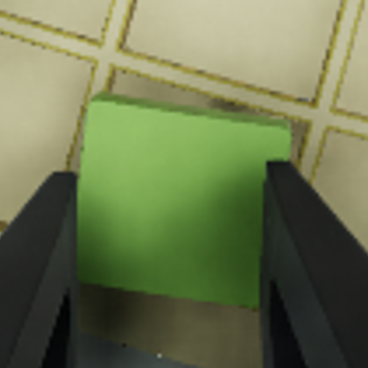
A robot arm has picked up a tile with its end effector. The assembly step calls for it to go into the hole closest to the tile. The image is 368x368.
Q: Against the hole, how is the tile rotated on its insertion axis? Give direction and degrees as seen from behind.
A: Anticlockwise 7°

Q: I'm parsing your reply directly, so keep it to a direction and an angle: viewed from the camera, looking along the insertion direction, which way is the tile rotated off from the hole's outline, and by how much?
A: counterclockwise 7°

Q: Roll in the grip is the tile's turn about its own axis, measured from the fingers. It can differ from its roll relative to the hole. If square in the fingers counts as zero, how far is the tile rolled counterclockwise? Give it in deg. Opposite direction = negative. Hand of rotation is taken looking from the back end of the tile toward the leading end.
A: -7

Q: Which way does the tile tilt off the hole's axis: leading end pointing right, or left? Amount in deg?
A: left, 3°

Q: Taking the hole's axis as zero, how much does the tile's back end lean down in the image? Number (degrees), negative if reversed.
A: +12

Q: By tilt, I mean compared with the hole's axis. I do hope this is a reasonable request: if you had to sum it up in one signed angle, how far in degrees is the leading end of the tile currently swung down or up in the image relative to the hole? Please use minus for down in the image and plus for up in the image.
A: +12°

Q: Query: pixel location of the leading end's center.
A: [178, 197]

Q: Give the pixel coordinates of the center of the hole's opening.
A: [183, 189]

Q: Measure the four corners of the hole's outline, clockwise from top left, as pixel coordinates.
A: [113, 68], [308, 123], [254, 306], [63, 249]

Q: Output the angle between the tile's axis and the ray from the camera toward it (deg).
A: 22°

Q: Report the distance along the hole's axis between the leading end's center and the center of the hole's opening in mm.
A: Can't tell exactly from nearly end-on: about 2 to 15 mm. A side view would settle it.

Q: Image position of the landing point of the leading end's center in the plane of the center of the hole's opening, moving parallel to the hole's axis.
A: [182, 191]

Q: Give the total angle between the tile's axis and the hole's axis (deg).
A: 12°
